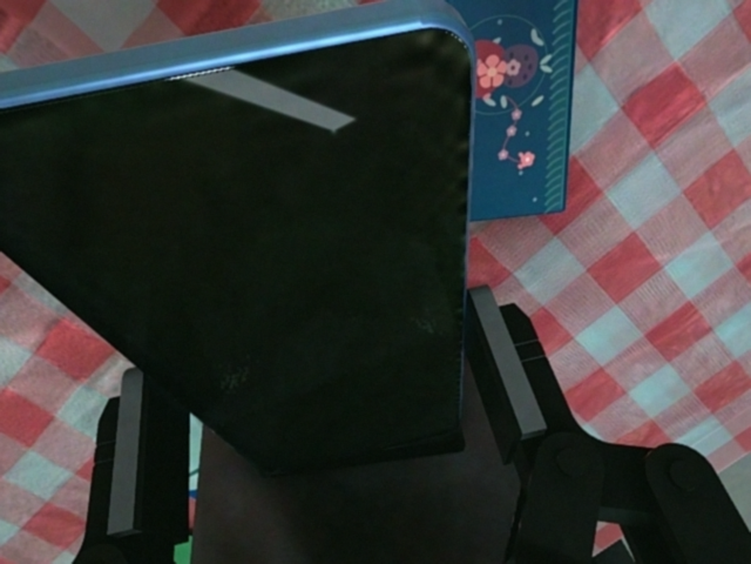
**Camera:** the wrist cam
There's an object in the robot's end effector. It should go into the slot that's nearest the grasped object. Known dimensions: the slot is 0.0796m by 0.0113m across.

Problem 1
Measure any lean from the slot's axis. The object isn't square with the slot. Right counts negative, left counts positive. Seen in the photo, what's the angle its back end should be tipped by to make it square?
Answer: -4°
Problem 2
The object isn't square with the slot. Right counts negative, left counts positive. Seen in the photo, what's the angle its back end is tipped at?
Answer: 4°
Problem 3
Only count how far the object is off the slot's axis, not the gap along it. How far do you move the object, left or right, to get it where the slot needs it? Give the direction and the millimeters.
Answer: 0.7 mm left
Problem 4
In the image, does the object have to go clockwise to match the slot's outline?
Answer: Yes.
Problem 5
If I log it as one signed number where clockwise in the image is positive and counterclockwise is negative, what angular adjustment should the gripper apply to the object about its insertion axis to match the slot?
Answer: 5°
